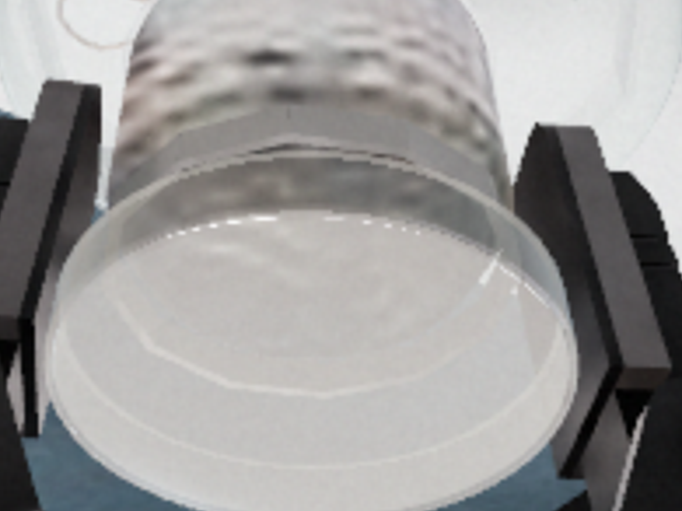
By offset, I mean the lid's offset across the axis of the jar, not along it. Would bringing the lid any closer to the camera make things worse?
Yes
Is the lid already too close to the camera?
Yes
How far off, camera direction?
4.3 mm too close to the camera.
